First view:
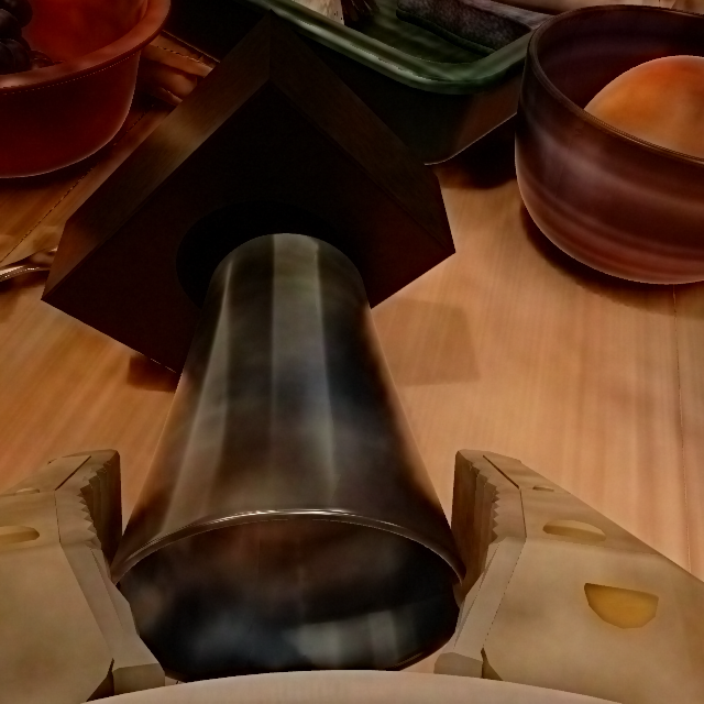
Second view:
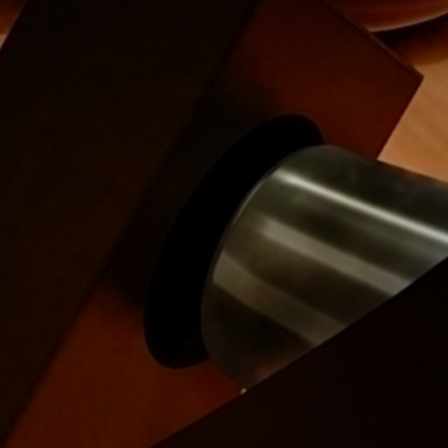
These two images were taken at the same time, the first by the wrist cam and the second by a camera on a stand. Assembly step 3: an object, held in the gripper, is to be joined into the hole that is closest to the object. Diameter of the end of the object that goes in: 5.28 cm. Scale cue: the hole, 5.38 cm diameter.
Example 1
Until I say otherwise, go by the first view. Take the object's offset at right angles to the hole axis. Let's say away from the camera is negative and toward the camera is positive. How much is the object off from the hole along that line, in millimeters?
-5.3 mm
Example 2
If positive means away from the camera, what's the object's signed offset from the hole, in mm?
+5.3 mm
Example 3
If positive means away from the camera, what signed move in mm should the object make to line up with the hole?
-5.3 mm
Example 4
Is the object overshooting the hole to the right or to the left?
right
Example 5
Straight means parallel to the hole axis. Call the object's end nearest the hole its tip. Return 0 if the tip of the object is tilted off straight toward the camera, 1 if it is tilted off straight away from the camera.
1
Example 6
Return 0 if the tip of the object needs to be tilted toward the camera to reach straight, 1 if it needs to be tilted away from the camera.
0
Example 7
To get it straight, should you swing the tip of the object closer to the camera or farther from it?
closer
